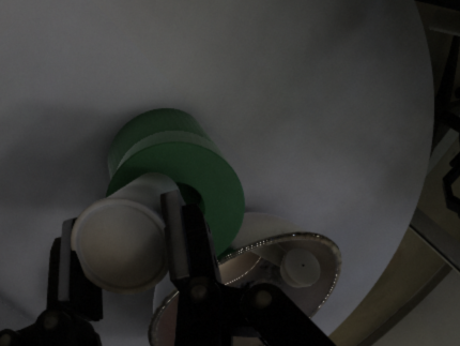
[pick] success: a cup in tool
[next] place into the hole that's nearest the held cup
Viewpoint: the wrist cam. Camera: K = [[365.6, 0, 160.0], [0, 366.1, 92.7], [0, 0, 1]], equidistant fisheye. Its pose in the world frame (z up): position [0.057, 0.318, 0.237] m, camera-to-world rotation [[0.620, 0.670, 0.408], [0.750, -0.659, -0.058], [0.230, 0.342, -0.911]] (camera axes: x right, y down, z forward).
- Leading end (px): (154, 197)
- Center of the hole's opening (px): (175, 210)
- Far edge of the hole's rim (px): (174, 237)
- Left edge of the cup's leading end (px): (129, 196)
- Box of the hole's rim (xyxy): [144, 182, 205, 237]
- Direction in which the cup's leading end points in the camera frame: [0.14, 0.05, 0.99]
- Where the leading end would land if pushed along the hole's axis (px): (154, 195)
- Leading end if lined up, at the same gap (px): (175, 213)
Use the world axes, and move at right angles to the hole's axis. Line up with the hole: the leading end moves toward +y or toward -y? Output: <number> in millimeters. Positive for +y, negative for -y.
+2.5
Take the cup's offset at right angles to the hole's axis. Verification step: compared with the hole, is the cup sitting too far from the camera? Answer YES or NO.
NO
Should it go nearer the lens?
No
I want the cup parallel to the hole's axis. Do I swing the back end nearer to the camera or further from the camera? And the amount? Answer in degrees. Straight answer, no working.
Further, 6 deg
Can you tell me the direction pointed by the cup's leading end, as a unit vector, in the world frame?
[0.52, 0.01, -0.85]
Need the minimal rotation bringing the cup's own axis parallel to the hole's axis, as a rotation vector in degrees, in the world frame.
[-1, 9, 0]
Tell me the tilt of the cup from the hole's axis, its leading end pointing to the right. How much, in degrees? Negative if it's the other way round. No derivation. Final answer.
+7
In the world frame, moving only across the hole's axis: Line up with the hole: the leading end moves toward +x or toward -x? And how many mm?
+x, 13.2 mm
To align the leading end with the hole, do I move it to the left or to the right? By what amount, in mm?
Right, 11.4 mm
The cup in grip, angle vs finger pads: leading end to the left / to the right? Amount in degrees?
Right, 1 deg
